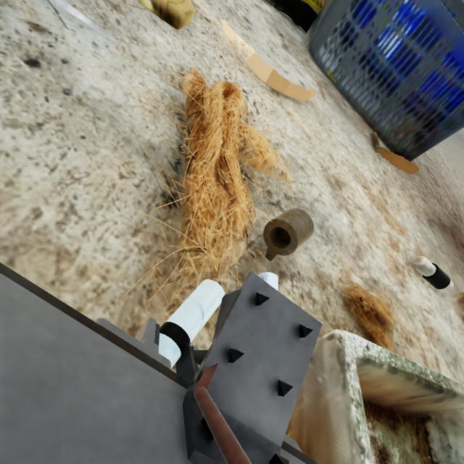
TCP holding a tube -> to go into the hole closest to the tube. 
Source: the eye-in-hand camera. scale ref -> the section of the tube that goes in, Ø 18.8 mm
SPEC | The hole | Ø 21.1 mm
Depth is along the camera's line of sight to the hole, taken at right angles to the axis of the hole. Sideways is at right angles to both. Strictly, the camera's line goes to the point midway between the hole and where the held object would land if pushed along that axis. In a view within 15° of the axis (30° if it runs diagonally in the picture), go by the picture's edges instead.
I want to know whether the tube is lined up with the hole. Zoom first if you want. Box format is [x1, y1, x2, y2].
[100, 140, 350, 390]
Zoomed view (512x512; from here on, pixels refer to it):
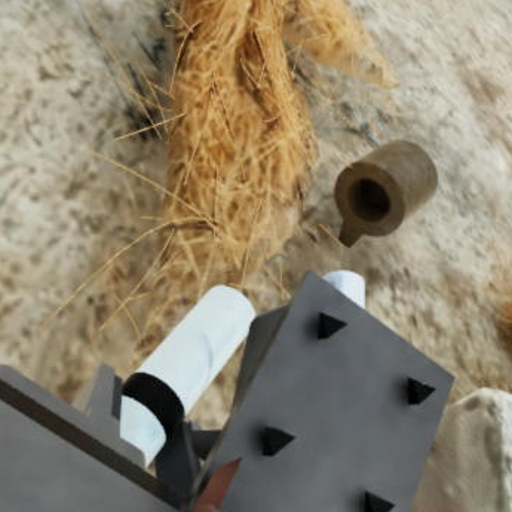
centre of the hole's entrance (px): (368, 200)
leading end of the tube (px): (231, 308)
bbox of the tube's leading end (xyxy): [207, 284, 256, 330]
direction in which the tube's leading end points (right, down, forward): [0.46, -0.47, 0.76]
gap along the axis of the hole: 100 mm
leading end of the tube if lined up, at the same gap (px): (228, 303)
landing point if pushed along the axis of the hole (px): (370, 204)

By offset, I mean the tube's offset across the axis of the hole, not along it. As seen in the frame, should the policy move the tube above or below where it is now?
Above
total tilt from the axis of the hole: 11°
